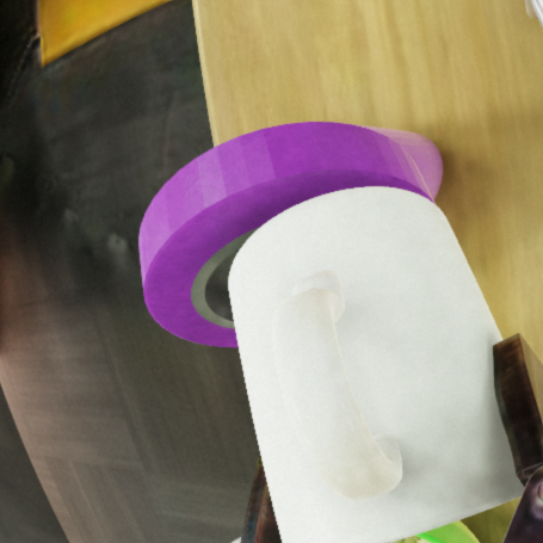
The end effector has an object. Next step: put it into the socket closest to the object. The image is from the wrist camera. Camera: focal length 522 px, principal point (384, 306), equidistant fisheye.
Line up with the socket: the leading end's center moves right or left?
Left
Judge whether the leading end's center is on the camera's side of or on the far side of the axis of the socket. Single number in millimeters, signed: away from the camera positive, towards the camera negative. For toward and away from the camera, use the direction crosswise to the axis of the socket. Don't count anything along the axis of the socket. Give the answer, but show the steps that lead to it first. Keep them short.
Leading end at (336, 249), socket at (298, 278)
Gap along the axis ≈ 11.4 mm
Pushed straight in, it lands at (326, 219)
Its miss has a component of 47.5 px towards the camera
Scale that way ≈ 1.58 px/mm
Offset = 47.5 / 1.58 = 30.1 mm
Answer: -30.1
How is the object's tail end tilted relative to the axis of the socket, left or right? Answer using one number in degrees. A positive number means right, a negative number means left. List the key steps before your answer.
Leading end at (336, 249)
50 mm back along its center line: (387, 405)
If it were straight, that would be at (390, 404)
The difference has a component of 3.3 px left
At about 3.8 px/mm, that's 3.3 / 3.8 = 0.9 mm
Its tail end leans asin(0.9 / 50) = 1° that way, so its leading end points right
Answer: -1
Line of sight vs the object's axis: 59°
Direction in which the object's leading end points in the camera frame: [-0.30, -0.86, 0.40]
